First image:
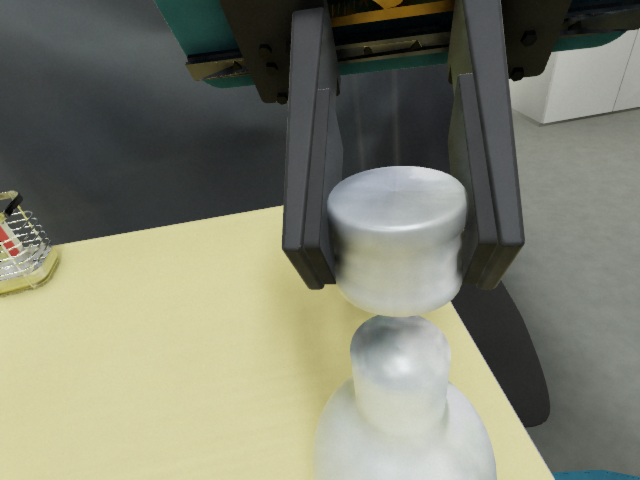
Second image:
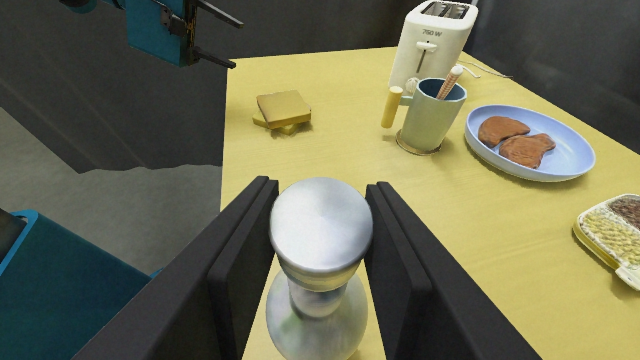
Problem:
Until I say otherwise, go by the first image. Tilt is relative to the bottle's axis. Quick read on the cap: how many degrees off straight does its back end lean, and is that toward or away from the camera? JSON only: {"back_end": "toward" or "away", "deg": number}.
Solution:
{"back_end": "away", "deg": 4}
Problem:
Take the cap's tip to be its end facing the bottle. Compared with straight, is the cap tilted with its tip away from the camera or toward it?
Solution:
It's tilted with its tip toward the camera.
